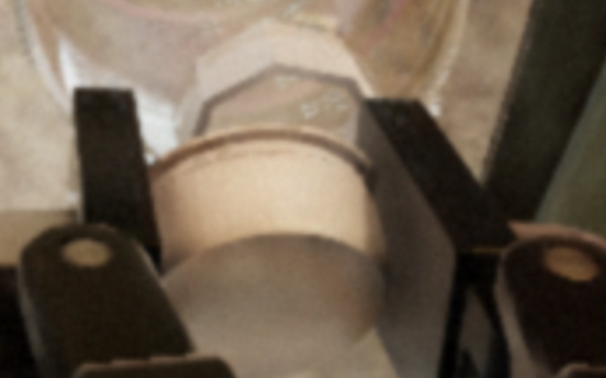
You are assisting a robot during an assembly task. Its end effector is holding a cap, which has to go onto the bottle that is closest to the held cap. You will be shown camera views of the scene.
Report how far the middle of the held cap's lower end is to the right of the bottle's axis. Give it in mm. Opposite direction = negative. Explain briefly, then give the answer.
Leading end at x=246, y=212, bottle at x=285, y=153
Gap along the axis ≈ 9.9 mm
Pushed straight on, it lands at x=235, y=166
Its miss has a component of 51.6 px to the left
Scale that way ≈ 8.41 px/mm
Offset = 51.6 / 8.41 = 6.1 mm
Final answer: -6.1
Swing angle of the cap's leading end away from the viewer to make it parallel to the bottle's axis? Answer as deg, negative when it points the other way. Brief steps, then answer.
Leading end at x=246, y=212
10 mm back along its center line: x=262, y=283
If it were straight, that would be at x=258, y=265
The difference has a component of 21.0 px away from the viewer
At about 7.5 px/mm, that's 21.0 / 7.5 = 2.8 mm
Its tail end leans asin(2.8 / 10) = 16° that way, so its leading end points toward the viewer
Final answer: 16
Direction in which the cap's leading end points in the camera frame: [-0.08, -0.67, 0.74]
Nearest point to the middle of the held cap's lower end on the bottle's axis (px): x=298, y=199
